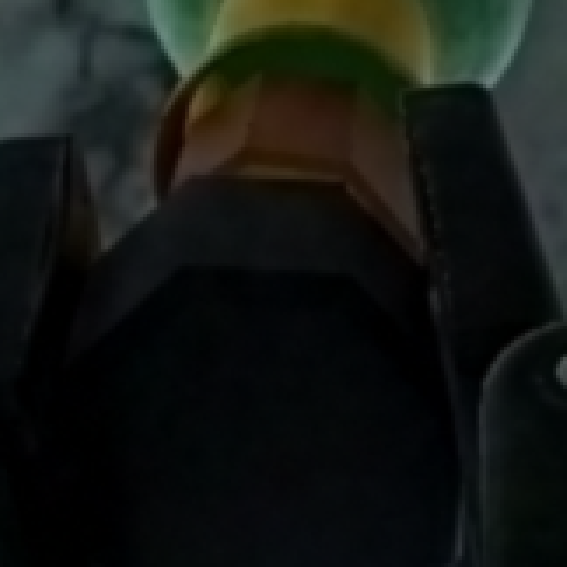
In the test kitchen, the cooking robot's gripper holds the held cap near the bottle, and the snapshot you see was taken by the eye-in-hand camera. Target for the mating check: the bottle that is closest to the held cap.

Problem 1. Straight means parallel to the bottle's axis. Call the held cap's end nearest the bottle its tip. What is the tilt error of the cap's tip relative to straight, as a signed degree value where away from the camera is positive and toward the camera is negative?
+6°
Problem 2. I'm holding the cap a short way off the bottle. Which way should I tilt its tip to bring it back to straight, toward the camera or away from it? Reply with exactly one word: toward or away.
toward
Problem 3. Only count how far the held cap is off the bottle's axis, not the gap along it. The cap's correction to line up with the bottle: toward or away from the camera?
Away
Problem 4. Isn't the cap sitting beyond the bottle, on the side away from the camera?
No
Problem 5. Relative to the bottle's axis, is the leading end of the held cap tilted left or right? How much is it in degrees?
left, 4°
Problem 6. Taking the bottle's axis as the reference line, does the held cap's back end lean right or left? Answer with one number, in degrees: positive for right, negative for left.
4
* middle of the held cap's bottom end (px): (261, 338)
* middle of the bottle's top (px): (285, 271)
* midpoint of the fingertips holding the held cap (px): (249, 222)
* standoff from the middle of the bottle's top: 18 mm
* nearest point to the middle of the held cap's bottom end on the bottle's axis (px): (267, 379)
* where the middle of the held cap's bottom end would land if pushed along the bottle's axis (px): (279, 233)
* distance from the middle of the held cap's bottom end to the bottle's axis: 3 mm
